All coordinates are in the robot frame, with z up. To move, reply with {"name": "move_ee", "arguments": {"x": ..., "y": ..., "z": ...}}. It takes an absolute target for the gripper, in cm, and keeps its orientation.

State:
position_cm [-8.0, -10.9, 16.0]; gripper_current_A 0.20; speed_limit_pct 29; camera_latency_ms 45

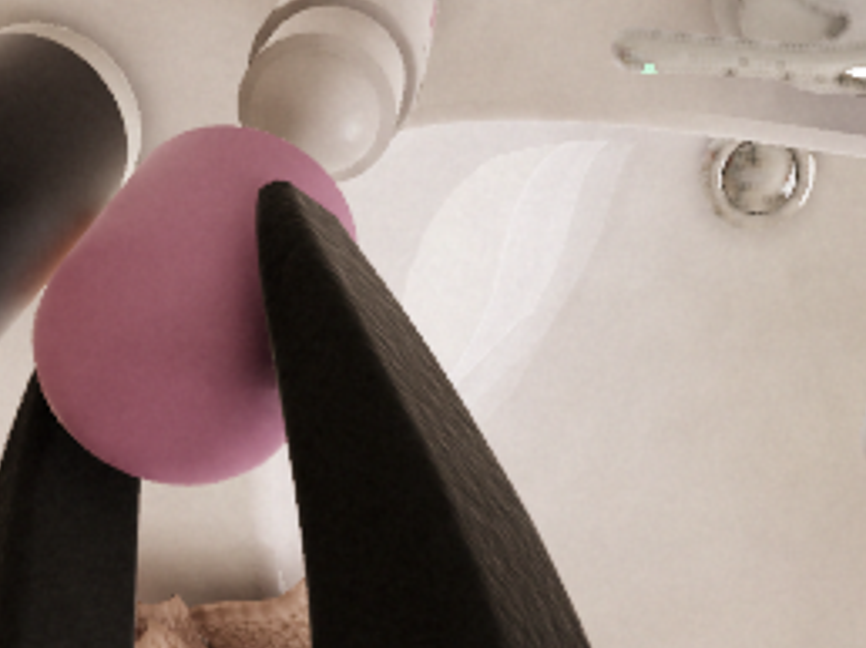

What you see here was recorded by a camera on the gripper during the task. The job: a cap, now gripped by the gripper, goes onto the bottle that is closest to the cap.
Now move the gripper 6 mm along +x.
{"name": "move_ee", "arguments": {"x": -7.4, "y": -10.9, "z": 16.0}}
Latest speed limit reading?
29%
